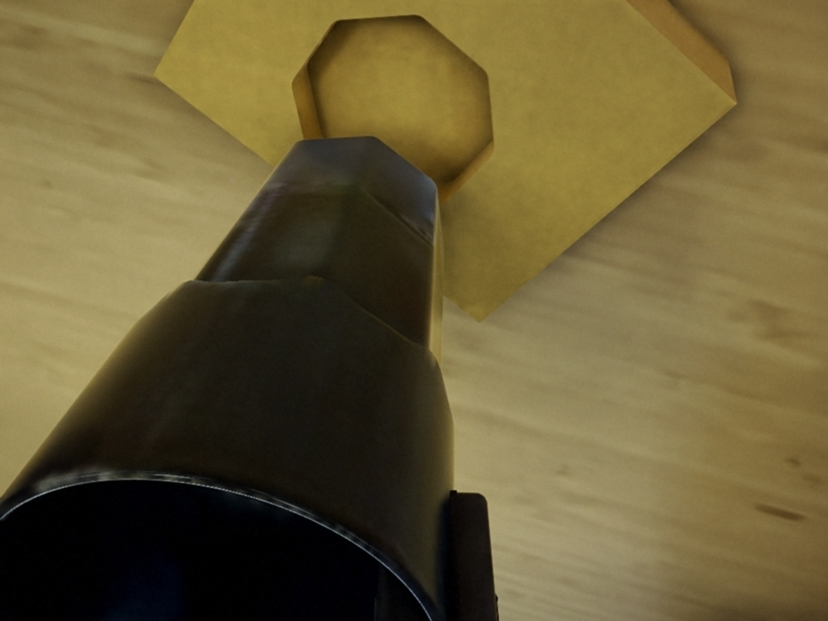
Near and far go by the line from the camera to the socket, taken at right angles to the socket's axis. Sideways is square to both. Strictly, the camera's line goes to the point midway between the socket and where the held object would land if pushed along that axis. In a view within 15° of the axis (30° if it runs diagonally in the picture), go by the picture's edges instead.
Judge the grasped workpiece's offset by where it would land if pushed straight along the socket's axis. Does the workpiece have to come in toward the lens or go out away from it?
in

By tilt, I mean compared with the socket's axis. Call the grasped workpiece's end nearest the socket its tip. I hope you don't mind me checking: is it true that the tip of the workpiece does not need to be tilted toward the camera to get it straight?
No

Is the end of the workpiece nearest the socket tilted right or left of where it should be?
left

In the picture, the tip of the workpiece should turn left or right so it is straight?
right
